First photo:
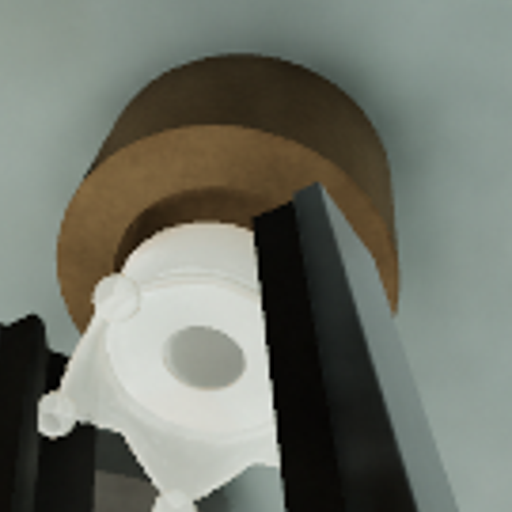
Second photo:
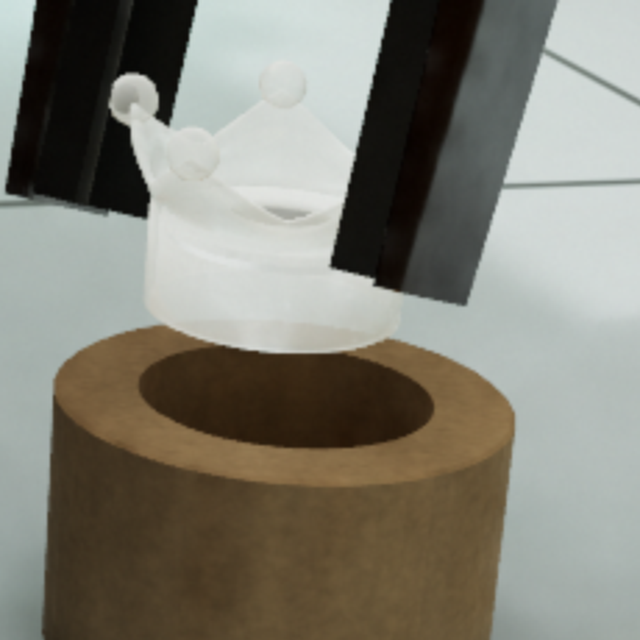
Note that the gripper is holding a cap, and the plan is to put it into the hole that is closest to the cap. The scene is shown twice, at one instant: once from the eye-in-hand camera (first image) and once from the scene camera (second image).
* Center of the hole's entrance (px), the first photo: [221, 285]
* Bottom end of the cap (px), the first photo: [215, 310]
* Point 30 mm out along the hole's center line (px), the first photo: [200, 378]
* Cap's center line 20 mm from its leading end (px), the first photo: [199, 377]
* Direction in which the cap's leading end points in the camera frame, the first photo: [0.21, -0.48, 0.85]
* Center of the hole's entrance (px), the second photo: [287, 394]
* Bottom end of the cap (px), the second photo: [272, 309]
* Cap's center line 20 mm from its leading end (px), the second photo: [283, 181]
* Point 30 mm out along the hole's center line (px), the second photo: [302, 205]
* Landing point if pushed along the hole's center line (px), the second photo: [265, 394]
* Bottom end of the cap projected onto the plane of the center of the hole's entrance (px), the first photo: [224, 271]
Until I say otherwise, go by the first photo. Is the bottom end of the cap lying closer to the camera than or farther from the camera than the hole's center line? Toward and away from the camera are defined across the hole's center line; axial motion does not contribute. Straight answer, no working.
Closer
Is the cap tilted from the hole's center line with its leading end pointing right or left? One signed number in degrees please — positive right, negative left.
1
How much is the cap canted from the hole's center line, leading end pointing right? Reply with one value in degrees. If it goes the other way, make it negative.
1
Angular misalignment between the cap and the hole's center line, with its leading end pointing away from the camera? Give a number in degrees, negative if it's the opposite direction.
0
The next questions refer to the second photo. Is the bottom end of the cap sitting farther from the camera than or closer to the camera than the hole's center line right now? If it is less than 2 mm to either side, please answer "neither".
neither
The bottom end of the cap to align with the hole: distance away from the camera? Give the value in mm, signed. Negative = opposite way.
1.2
